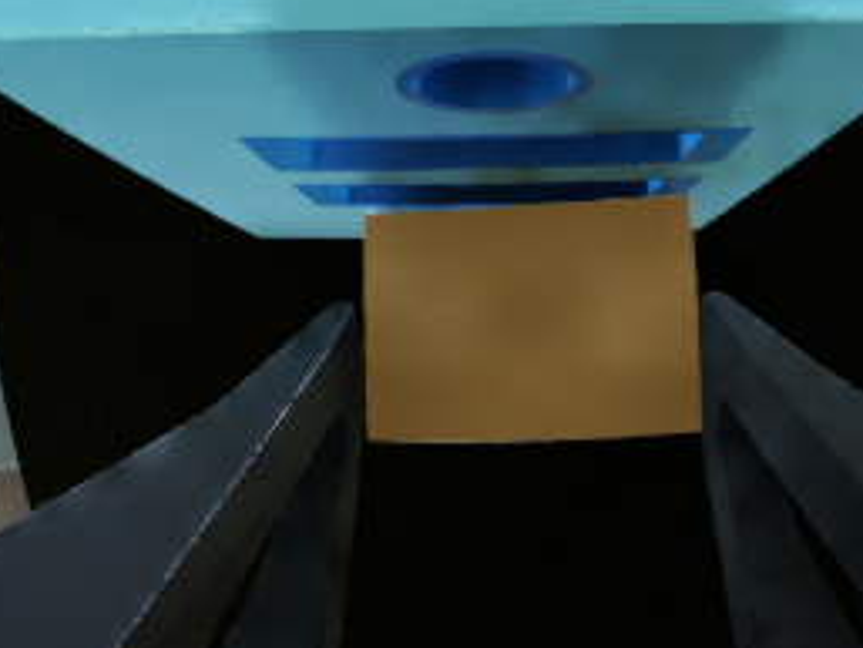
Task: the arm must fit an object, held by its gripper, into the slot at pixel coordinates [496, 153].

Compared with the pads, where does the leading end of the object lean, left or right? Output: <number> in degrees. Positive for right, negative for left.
-1

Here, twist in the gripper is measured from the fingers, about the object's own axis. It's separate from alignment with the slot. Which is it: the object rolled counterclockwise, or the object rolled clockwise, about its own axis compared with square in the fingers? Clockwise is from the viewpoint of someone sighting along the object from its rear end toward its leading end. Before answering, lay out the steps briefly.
Across its leading end, its midline runs from (375, 219) to (686, 199)
Square in the fingers, that would run from (370, 216) to (684, 203)
So it's rolled about 8° counterclockwise
Answer: Counterclockwise

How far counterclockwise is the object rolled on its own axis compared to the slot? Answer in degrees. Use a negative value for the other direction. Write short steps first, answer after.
Across its leading end, its midline runs from (375, 219) to (686, 199)
Matched to the slot, that would run from (369, 215) to (683, 203)
So it's rolled about 9° counterclockwise
Answer: 9

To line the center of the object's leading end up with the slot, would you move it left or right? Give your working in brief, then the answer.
Leading end at (527, 211), slot at (496, 153)
Gap along the axis ≈ 3.9 mm
Pushed straight in, it lands at (527, 186)
Its miss has a component of 29.1 px right
Scale that way ≈ 7.17 px/mm
Offset = 29.1 / 7.17 = 4.1 mm
Answer: Left

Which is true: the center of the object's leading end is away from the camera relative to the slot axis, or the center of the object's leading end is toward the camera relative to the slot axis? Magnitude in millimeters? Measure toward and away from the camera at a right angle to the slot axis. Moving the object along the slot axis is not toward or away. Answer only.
21.8 mm away
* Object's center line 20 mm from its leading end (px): (533, 343)
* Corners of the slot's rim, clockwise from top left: (286, 140), (705, 132), (680, 161), (314, 168)
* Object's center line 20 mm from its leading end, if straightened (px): (531, 343)
